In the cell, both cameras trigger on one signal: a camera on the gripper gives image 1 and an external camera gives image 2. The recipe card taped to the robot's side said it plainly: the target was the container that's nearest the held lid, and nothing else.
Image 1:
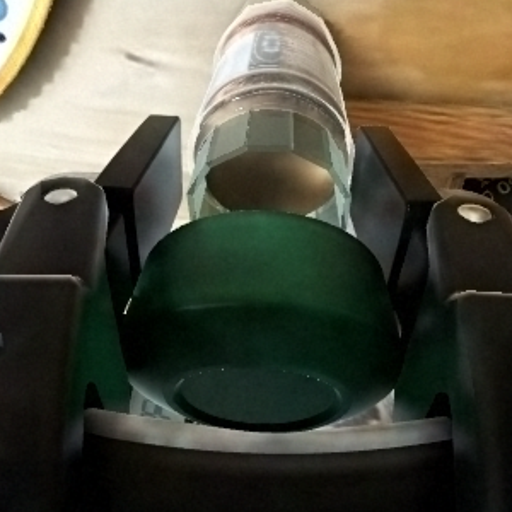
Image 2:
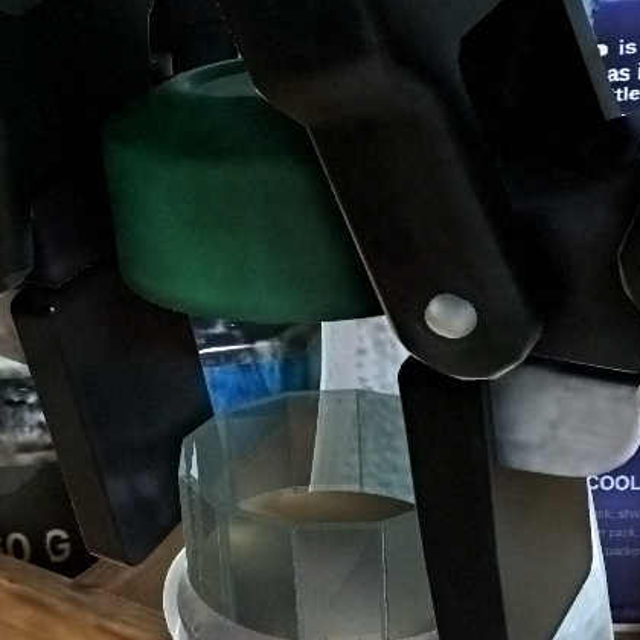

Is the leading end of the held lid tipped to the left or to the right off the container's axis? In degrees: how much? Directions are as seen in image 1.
0°

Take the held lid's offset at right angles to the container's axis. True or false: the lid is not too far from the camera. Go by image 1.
True

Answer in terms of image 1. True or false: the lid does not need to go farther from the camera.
False

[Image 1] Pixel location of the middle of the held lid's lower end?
[262, 297]

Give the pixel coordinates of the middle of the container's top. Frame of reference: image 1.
[268, 213]

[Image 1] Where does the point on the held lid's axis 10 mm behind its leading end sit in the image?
[260, 349]

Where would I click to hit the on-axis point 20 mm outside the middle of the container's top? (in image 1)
[265, 287]

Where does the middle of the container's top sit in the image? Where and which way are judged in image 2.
[329, 452]

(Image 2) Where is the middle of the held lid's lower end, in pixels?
[308, 255]

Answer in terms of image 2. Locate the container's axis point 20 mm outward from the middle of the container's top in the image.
[320, 285]

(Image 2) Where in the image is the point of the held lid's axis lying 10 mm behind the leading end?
[303, 163]

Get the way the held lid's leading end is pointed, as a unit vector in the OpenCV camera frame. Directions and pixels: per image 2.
[0.12, 0.94, 0.31]

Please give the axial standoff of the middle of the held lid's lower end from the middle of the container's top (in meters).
0.0243

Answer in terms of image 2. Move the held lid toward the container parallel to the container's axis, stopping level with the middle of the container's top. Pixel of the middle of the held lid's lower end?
[320, 462]

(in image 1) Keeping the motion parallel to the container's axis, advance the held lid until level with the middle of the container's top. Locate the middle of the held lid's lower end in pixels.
[267, 203]
